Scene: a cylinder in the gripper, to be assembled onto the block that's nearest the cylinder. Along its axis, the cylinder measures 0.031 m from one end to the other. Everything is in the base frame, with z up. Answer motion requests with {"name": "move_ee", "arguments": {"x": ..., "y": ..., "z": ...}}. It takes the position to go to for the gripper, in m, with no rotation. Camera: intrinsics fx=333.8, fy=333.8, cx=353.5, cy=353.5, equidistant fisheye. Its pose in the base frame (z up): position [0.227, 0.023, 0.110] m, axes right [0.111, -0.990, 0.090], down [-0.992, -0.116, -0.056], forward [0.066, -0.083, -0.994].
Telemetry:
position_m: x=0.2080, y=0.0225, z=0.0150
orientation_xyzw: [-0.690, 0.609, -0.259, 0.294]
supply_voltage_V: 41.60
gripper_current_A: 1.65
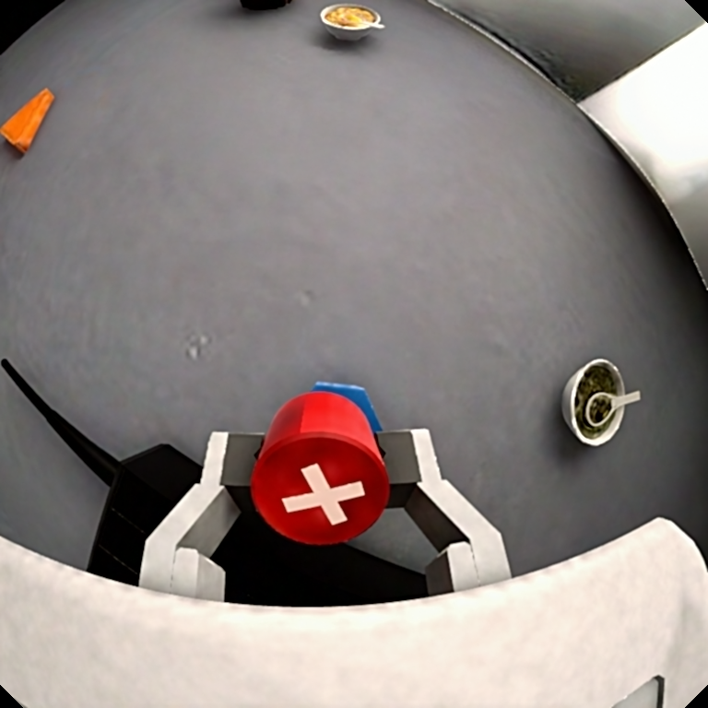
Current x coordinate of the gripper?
0.2080

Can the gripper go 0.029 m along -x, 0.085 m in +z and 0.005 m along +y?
{"name": "move_ee", "arguments": {"x": 0.1790, "y": 0.0275, "z": 0.1000}}
